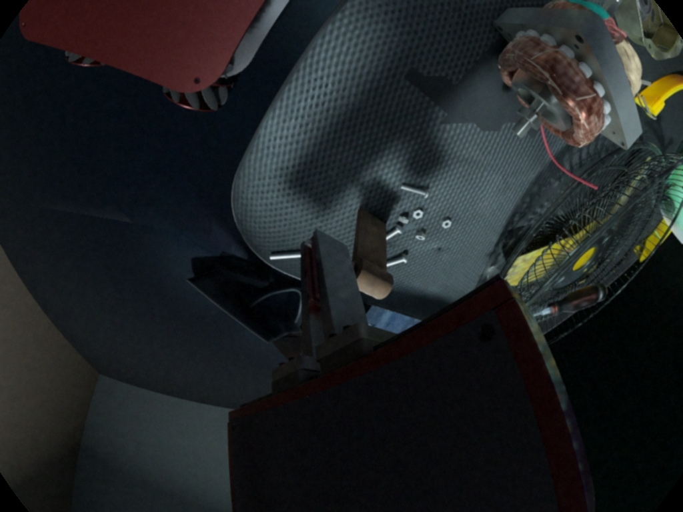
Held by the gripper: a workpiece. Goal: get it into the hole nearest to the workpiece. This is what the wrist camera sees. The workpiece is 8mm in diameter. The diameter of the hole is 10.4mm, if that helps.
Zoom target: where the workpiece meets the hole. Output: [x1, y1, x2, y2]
[290, 220, 390, 320]
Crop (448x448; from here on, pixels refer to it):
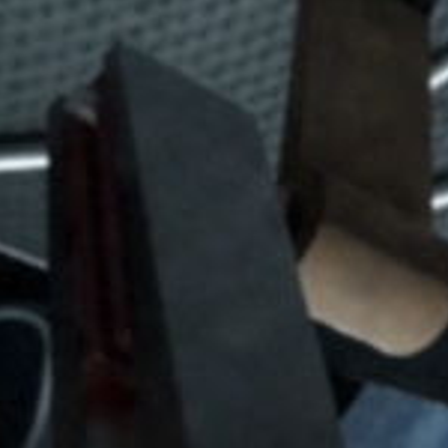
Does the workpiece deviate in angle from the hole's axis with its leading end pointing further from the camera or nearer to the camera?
further
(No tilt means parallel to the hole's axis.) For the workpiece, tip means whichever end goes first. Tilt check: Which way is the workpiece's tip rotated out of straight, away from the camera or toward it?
The tip is rotated 4° away from the camera.
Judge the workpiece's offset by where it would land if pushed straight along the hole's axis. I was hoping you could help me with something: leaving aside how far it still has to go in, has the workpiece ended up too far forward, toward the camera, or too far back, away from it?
back
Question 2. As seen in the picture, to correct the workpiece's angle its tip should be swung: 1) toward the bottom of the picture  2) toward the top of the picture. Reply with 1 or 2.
2
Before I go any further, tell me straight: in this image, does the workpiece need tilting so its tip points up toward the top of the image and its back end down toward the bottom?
Yes
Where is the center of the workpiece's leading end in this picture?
(274, 215)
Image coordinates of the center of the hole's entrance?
(281, 225)
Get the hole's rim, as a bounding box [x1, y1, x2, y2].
[257, 192, 305, 259]
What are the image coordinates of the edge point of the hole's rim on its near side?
(298, 234)
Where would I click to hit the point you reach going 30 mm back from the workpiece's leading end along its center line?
(107, 114)
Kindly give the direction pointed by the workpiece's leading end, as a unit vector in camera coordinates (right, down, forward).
[0.73, 0.45, 0.51]
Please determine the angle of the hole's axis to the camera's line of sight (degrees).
60°
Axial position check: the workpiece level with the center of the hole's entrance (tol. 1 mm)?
yes
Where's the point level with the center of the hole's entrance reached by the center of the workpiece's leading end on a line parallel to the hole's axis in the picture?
(278, 217)
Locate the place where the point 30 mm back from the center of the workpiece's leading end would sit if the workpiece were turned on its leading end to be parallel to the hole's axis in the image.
(95, 123)
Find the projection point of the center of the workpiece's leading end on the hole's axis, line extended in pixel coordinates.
(277, 224)
